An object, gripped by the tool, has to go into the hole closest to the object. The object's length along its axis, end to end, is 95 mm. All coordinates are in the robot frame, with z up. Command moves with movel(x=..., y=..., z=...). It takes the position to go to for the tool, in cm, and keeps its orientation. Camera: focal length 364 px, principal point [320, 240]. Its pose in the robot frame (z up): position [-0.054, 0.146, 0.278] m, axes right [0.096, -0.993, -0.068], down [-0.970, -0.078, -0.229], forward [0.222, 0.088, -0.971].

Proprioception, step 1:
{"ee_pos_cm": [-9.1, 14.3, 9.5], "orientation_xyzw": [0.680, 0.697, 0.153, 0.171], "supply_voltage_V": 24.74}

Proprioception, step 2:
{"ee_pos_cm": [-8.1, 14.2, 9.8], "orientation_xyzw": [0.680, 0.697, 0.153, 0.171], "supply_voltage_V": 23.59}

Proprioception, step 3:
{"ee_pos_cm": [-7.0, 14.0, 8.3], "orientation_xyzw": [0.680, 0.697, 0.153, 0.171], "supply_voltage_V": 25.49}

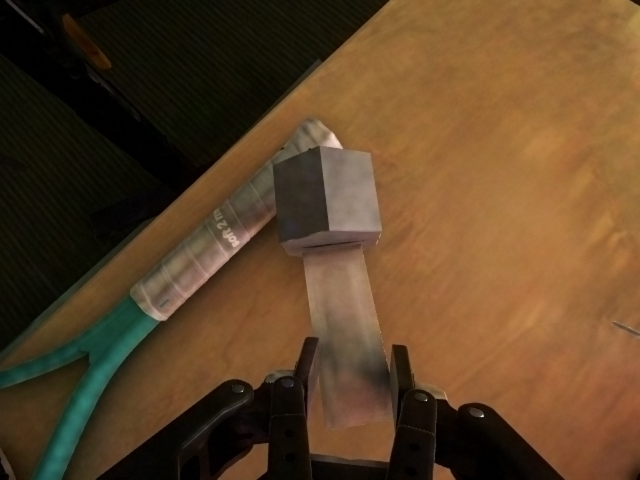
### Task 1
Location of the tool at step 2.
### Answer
[-8.1, 14.2, 9.8]
